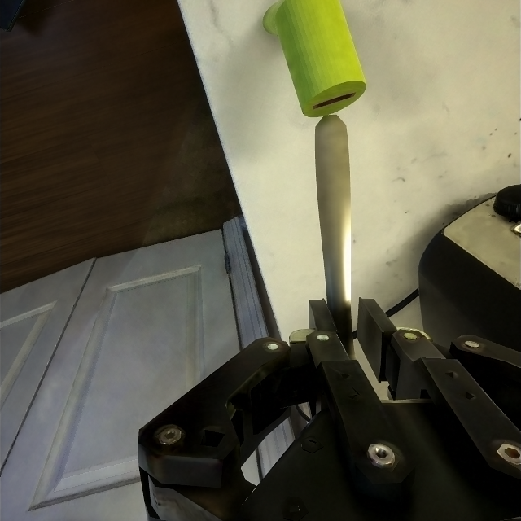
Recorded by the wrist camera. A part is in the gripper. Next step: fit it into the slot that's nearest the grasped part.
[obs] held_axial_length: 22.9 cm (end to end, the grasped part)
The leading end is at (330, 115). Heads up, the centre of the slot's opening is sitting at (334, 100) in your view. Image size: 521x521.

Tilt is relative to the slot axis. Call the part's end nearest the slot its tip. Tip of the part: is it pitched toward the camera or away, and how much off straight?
Away, 9°
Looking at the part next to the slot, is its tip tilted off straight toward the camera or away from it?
Its tip is tilted off away from the camera.
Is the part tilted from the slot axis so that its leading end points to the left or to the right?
right
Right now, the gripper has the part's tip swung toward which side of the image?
Right
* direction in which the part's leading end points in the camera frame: [-0.03, -1.00, 0.10]
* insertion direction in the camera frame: [-0.29, -0.96, 0.03]
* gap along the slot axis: 7 mm
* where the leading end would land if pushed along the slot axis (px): (326, 103)
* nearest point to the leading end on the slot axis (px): (337, 112)
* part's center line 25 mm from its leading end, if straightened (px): (344, 161)
